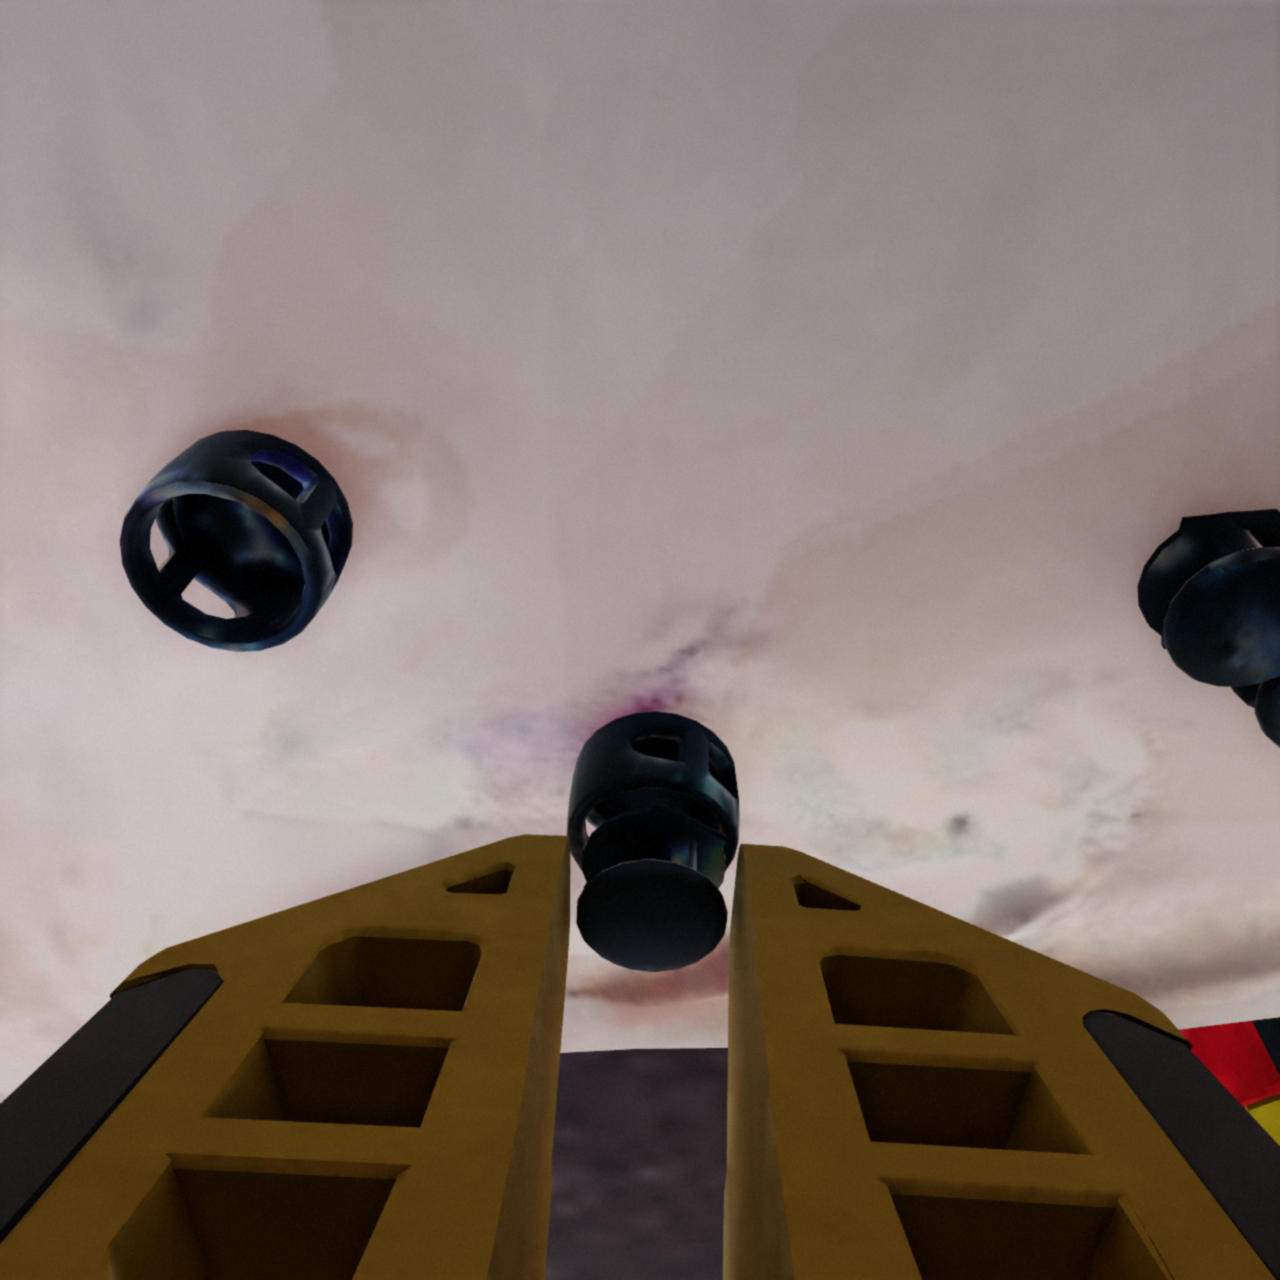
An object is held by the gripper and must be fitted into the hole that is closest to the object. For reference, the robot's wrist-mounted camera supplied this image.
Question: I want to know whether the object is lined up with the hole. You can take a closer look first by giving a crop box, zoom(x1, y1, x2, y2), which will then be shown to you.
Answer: zoom(540, 740, 800, 1000)
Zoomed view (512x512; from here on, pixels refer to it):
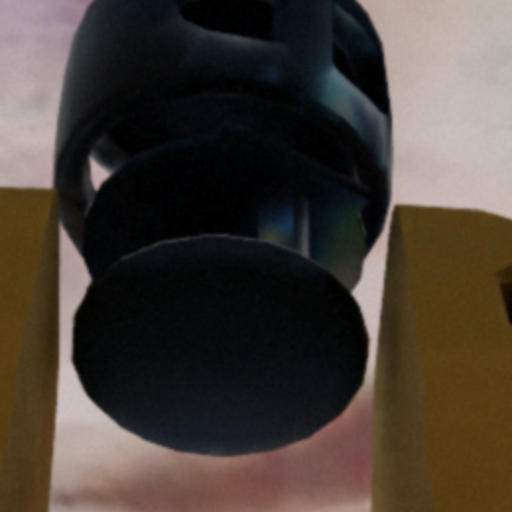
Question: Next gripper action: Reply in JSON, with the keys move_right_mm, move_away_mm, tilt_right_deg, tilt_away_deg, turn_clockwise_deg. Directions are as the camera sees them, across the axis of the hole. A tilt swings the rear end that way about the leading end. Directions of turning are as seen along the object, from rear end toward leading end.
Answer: {"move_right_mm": -0.2, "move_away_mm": 0.0, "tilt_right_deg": 0, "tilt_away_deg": -1, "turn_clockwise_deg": 0}
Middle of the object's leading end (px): (224, 235)
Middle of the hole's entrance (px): (220, 203)
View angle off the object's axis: 46°
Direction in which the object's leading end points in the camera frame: [0.04, -0.57, 0.82]
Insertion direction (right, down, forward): [0.05, -0.55, 0.83]
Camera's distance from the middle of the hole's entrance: 10.0 cm
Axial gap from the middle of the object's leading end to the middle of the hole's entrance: 2 mm
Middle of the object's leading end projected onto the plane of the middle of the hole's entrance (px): (225, 203)
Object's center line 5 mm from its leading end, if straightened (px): (220, 317)
